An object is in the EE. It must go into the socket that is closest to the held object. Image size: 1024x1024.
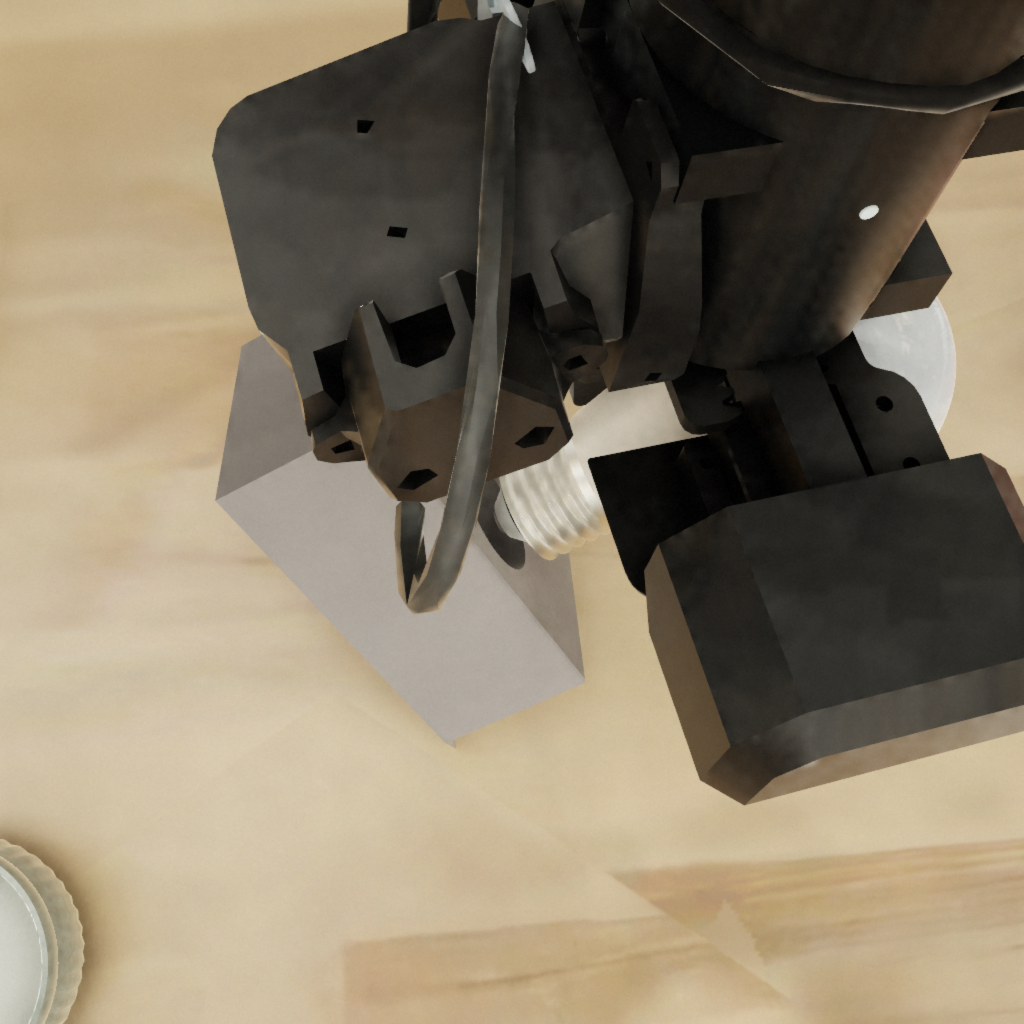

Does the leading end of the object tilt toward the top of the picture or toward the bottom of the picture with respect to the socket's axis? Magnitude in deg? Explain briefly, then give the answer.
Leading end at (499, 522)
50 mm back along its center line: (689, 430)
If it were straight, that would be at (691, 430)
The difference has a component of 1.0 px toward the top of the picture
At about 4.45 px/mm, that's 1.0 / 4.45 = 0.2 mm
Its rear end leans asin(0.2 / 50) = 0° that way
=> 0°
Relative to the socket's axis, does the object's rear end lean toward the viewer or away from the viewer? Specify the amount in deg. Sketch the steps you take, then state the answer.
If it were straight, the object would be seen about 73° from end-on
It's seen about 71° from end-on
Its rear end leans 73 - 71 = 2° toward the viewer, so its leading end points away from the viewer
=> 2° toward
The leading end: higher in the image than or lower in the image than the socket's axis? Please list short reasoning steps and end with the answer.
Leading end at (499, 522), socket at (495, 514)
Gap along the axis ≈ 0.2 mm
Pushed straight in, it lands at (499, 522)
Its miss has a component of 8.8 px toward the bottom of the picture
Scale that way ≈ 4.25 px/mm
Offset = 8.8 / 4.25 = 2.1 mm
=> lower
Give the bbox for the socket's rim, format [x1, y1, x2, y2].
[464, 460, 525, 569]
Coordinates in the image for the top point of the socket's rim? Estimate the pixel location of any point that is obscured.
(469, 460)
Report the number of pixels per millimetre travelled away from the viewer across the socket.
1.3
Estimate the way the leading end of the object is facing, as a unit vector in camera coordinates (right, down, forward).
[-0.86, 0.42, 0.31]
